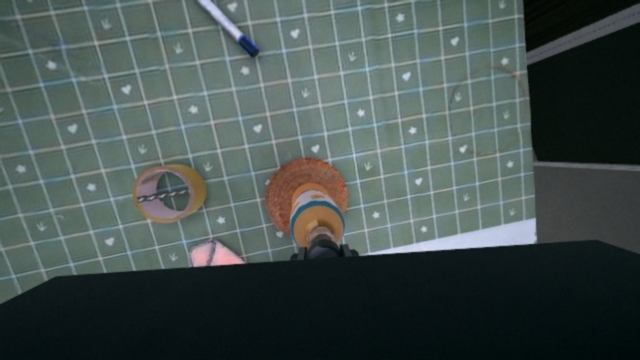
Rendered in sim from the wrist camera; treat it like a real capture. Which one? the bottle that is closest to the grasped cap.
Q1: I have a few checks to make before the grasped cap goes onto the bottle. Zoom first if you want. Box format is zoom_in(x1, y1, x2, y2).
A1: zoom_in(260, 200, 360, 300)
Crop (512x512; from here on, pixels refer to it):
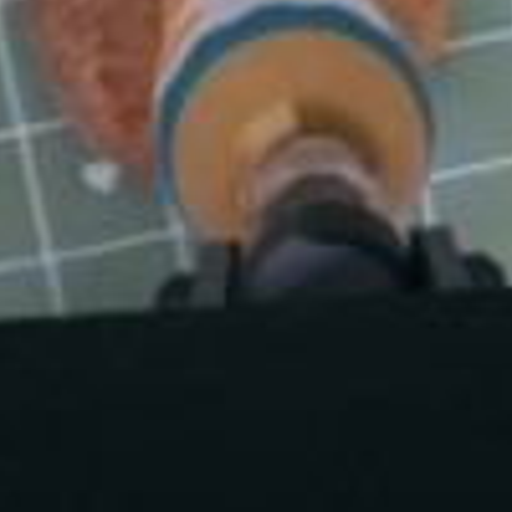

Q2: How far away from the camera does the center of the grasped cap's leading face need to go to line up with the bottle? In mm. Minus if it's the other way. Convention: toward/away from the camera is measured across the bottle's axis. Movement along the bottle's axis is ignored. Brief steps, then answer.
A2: Leading end at (327, 274), bottle at (319, 228)
Gap along the axis ≈ 5.1 mm
Pushed straight on, it lands at (324, 261)
Its miss has a component of 33.2 px away from the camera
Scale that way ≈ 5.24 px/mm
Offset = 33.2 / 5.24 = 6.3 mm
So: -6.3

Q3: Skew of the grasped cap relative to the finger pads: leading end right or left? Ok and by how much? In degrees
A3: Can't tell exactly from this view: somewhere between 25° left and 4° right. A closer look or another angle would help.
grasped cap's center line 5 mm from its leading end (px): (329, 288)
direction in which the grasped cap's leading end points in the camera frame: [-0.03, -0.14, 0.99]
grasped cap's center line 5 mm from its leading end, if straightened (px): (331, 287)
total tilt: 4°
